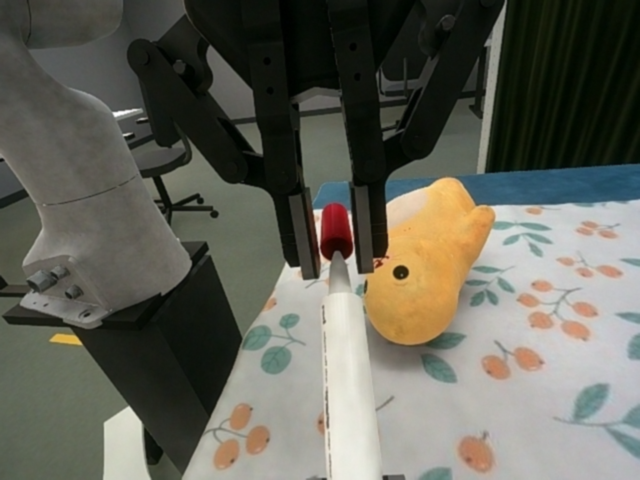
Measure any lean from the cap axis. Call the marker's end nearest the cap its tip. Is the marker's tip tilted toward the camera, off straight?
Yes.
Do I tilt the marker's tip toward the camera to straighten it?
No.
